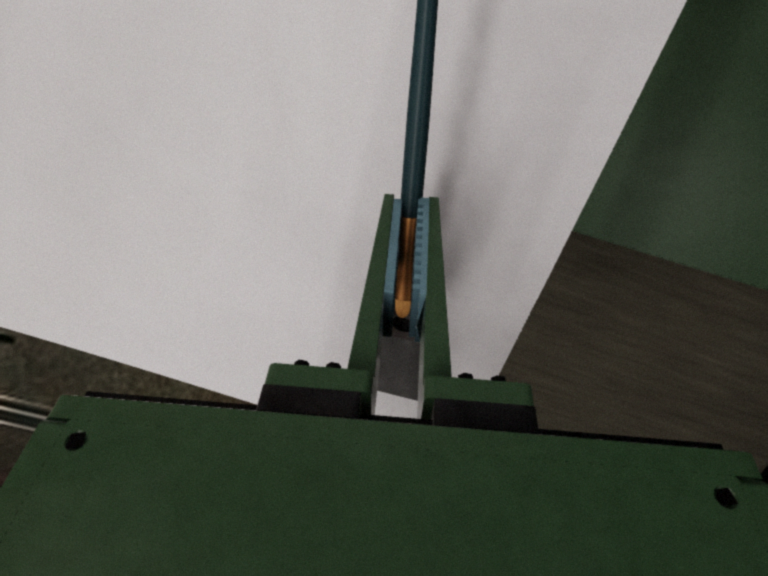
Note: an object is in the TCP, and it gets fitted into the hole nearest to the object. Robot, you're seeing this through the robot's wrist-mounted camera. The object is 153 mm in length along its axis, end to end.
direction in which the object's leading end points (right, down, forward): [-0.06, 0.90, 0.44]
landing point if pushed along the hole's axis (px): (401, 320)
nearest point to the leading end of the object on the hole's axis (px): (403, 322)
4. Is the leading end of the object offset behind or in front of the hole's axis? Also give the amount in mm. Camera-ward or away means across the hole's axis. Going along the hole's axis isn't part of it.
behind, 2.2 mm
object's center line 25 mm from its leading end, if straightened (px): (420, 268)
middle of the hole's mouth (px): (402, 324)
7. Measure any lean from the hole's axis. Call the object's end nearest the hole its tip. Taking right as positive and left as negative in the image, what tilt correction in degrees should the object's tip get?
-14°
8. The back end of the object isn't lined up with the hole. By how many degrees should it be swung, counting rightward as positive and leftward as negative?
+14°
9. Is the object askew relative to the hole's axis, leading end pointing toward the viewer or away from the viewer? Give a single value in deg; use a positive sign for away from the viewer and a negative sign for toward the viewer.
-7
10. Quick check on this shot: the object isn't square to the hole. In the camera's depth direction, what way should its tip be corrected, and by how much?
Away from the camera, 7°
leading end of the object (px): (401, 318)
